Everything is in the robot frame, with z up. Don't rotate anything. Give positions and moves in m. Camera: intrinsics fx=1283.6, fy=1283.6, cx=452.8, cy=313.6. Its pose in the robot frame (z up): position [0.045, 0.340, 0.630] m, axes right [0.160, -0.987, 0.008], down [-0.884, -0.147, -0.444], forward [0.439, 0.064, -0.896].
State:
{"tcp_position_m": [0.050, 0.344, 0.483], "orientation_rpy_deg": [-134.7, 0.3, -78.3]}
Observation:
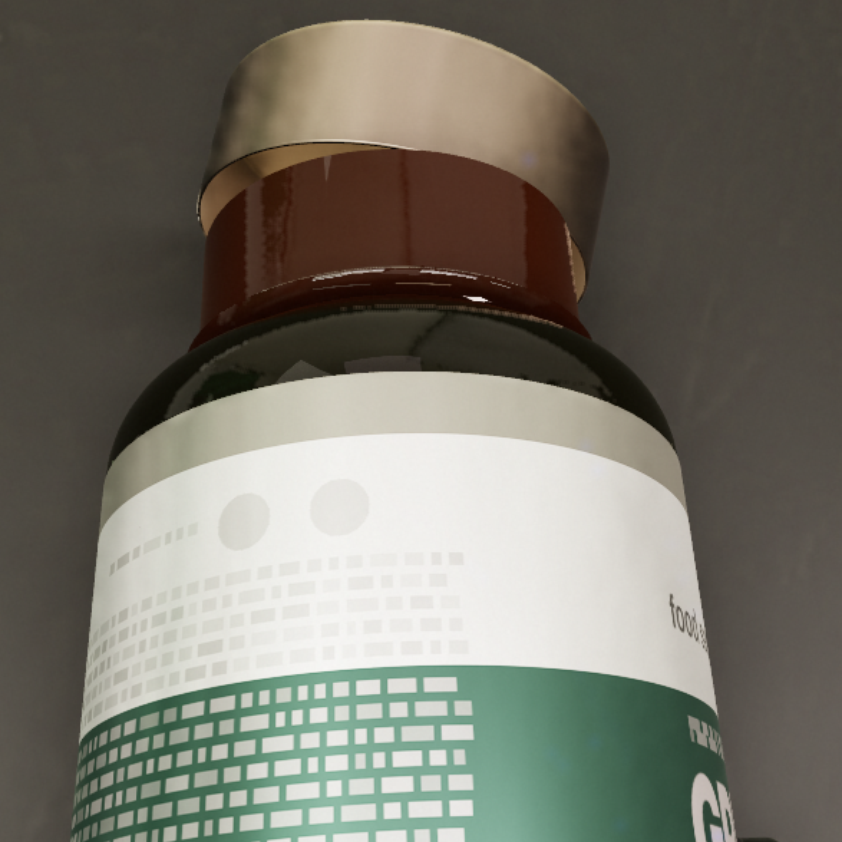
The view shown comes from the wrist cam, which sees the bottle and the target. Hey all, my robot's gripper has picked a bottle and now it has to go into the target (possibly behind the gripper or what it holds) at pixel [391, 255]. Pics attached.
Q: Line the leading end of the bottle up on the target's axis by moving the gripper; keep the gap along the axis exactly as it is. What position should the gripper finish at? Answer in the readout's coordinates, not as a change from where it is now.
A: [0.050, 0.345, 0.474]
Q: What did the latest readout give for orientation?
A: [-134.7, 0.3, -78.3]
